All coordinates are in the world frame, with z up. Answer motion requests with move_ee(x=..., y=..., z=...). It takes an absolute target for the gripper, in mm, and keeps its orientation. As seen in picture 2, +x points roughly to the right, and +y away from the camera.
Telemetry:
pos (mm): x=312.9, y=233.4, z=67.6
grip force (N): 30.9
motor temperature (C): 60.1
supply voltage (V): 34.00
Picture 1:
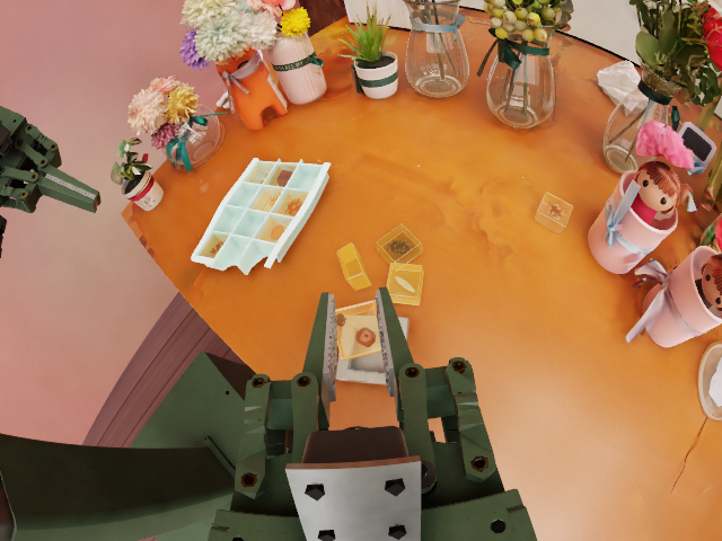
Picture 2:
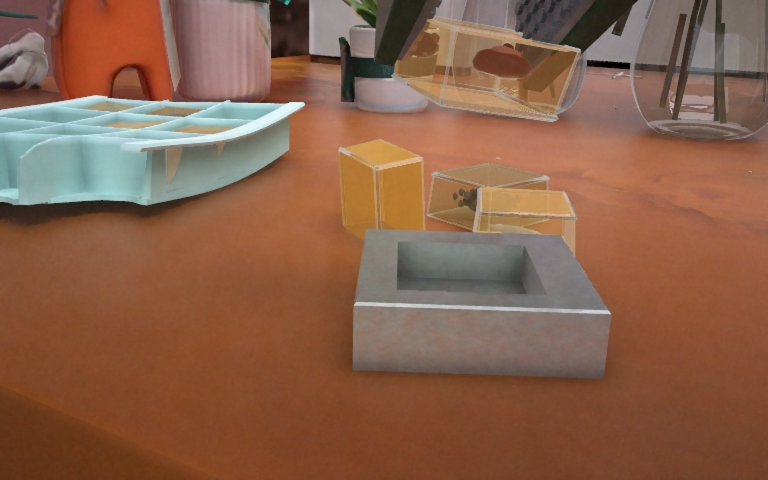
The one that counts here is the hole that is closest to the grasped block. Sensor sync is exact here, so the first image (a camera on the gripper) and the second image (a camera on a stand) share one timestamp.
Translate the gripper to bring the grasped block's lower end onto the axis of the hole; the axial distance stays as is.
move_ee(x=313.8, y=229.8, z=67.6)
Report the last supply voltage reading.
34.00 V
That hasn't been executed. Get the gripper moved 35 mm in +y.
move_ee(x=312.9, y=268.4, z=67.6)
